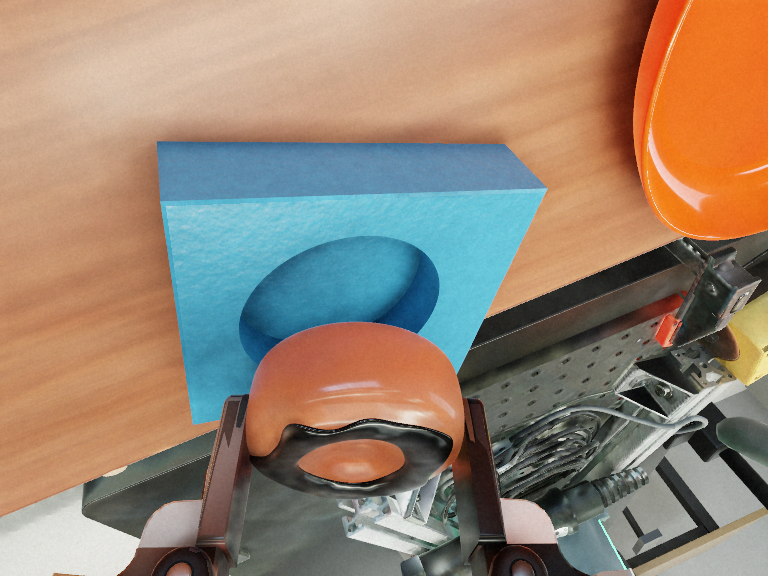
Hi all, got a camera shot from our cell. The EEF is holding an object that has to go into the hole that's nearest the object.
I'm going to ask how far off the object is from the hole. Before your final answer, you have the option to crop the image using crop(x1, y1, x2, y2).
crop(120, 160, 520, 560)
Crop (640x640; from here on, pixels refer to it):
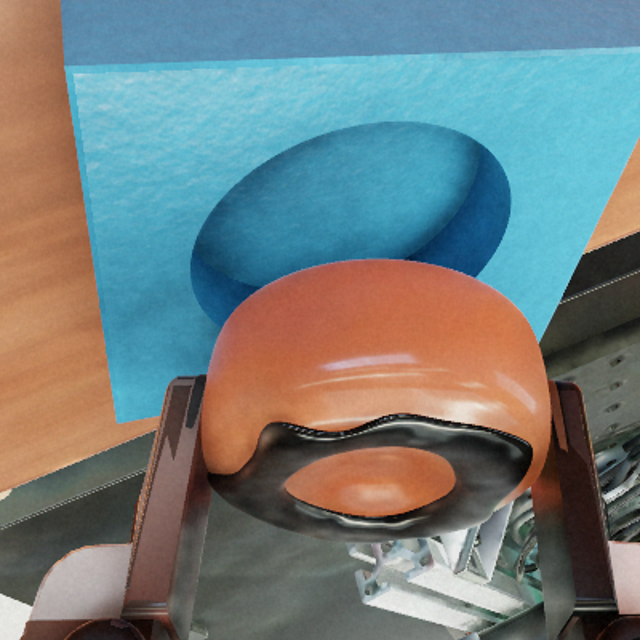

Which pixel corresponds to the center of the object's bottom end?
(378, 353)

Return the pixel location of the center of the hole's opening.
(359, 250)

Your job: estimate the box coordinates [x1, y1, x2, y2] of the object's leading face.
[220, 253, 533, 429]

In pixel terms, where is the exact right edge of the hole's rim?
(511, 194)

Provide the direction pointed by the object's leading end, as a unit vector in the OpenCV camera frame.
[-0.03, -0.72, 0.70]

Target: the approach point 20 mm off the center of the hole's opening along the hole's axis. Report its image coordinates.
(392, 336)

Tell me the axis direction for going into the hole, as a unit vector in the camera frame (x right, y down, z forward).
[-0.33, -0.69, 0.64]

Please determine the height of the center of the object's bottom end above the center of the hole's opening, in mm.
14.4

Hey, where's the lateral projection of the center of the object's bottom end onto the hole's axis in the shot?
(382, 310)

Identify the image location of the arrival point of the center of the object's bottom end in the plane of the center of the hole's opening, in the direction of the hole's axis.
(357, 295)

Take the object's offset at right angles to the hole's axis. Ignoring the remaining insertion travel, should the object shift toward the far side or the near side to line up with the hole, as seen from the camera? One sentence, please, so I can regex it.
It should shift toward the near side.

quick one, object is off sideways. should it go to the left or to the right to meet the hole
to the right

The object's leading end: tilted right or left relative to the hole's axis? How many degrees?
17 deg right

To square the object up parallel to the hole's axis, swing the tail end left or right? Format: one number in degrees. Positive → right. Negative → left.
17

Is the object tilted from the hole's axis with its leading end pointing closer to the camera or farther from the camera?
Farther

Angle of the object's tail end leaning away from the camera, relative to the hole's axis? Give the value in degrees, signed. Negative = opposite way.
-4

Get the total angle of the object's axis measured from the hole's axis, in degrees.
18
